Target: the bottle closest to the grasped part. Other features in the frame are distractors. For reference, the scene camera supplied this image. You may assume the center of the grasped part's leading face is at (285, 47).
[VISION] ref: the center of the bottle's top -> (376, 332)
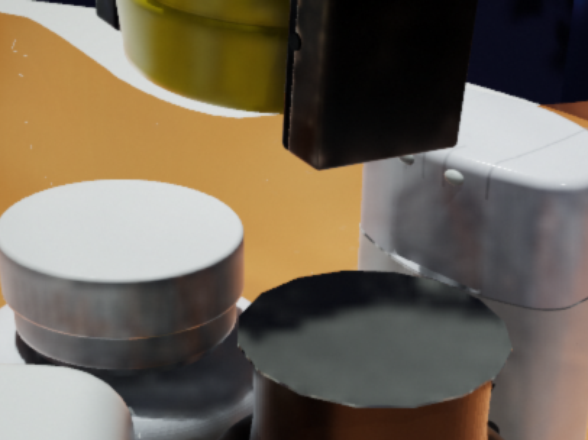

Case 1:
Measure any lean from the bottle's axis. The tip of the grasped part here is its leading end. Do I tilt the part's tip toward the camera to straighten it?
Yes.
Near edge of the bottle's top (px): (378, 406)
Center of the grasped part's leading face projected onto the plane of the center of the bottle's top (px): (283, 278)
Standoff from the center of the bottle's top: 33 mm
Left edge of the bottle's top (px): (235, 326)
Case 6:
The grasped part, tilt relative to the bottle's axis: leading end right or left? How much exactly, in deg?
Right, 1°
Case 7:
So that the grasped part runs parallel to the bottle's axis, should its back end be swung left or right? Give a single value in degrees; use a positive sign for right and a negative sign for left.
1
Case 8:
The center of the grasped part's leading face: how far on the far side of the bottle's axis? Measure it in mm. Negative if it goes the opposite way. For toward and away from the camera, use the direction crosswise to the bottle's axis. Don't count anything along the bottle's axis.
14
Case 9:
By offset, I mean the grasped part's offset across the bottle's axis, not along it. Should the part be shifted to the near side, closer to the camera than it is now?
Yes
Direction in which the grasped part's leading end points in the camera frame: [-0.11, 0.78, 0.61]
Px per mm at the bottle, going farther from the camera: 3.7
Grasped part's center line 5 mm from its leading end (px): (284, 9)
